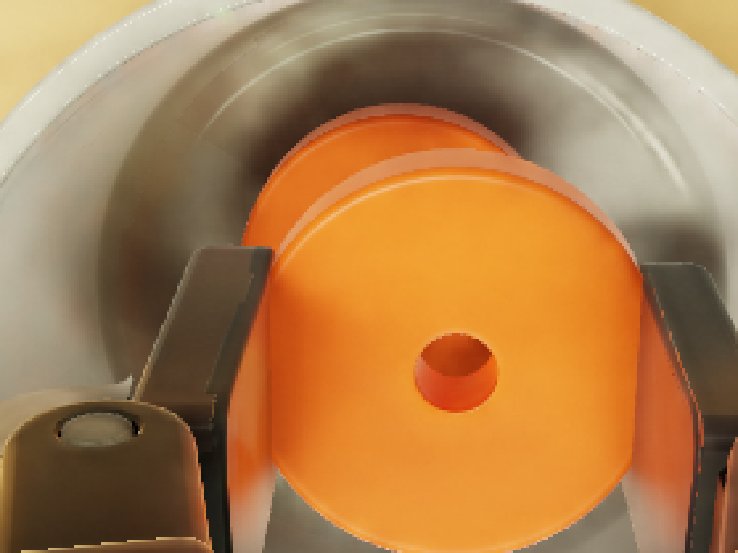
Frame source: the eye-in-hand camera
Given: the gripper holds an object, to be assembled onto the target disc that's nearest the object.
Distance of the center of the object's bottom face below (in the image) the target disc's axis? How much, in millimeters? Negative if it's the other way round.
-2.6
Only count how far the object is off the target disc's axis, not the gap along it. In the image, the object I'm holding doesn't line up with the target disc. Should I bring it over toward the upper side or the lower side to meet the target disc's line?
lower
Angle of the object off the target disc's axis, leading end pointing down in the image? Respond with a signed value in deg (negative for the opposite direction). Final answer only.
-1
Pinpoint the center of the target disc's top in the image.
(402, 278)
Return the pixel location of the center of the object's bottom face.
(456, 339)
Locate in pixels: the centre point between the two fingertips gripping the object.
(454, 350)
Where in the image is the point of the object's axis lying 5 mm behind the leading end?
(456, 355)
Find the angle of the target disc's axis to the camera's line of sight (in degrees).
15°
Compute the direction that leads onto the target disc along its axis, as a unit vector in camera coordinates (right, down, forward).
[-0.07, -0.31, 0.95]
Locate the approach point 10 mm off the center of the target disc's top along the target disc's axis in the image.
(399, 302)
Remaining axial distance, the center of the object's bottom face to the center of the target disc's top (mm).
Hard to tell from nearly end-on: about 30 to 50 mm. A side view would settle it.
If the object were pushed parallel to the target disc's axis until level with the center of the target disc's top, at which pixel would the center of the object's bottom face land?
(457, 255)
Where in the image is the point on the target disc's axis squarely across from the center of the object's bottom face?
(391, 367)
